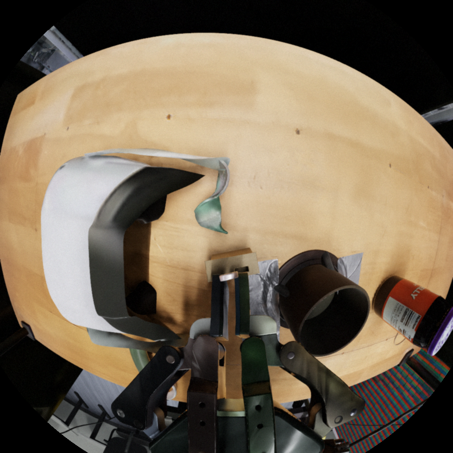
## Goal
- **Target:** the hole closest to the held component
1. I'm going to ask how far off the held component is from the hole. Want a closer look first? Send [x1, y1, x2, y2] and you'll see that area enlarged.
[190, 220, 290, 320]
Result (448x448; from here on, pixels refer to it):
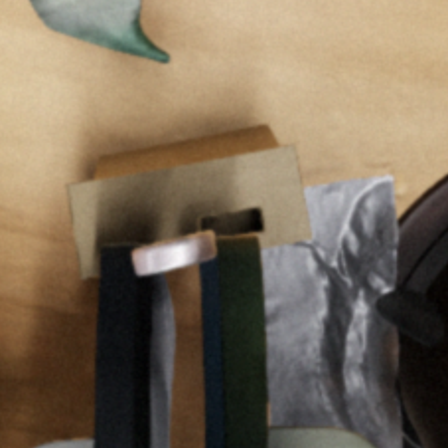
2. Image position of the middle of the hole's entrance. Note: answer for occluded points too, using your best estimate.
(230, 224)
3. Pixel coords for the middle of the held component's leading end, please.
(183, 247)
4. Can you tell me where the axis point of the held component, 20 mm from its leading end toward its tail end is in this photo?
(173, 254)
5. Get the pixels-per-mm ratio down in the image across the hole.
6.1
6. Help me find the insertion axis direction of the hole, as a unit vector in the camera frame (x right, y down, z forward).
[0.09, 0.23, 0.97]
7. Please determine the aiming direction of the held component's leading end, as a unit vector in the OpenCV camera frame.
[0.09, 0.22, 0.97]
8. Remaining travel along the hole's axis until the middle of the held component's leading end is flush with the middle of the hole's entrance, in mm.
Unclear from nearly end-on: roughly 14 to 28 mm. A look from the side would help.
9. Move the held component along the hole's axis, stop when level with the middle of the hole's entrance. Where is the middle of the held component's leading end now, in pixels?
(190, 244)
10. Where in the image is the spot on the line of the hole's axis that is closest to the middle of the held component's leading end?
(230, 225)
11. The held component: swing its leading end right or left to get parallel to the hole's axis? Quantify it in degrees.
0°
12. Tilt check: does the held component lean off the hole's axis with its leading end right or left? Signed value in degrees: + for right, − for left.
0
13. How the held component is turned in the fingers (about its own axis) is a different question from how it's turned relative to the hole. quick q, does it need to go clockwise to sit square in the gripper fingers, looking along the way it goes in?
yes
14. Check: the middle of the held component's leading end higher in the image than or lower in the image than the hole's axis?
lower
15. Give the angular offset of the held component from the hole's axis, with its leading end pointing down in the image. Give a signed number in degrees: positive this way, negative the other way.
0
